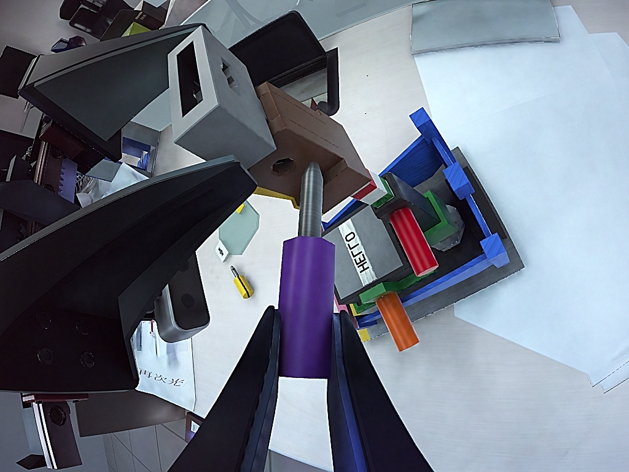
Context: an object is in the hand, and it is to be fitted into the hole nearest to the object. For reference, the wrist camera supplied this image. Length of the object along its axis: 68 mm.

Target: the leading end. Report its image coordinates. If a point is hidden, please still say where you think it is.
(313, 164)

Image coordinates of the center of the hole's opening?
(283, 167)

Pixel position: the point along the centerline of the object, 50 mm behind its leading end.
(305, 312)

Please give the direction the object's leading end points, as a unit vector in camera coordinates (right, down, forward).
[0.04, -0.91, 0.41]

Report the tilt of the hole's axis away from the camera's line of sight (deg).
54°

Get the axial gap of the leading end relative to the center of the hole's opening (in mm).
2 mm

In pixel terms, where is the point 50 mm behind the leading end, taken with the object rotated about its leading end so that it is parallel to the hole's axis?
(372, 302)

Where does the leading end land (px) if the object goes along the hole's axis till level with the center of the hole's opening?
(311, 159)

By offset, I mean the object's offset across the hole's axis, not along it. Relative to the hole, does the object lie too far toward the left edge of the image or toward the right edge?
It lies too far toward the right edge.

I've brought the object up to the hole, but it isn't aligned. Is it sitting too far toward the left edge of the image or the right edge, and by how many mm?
The right edge, 10 mm

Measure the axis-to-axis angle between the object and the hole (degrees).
22°
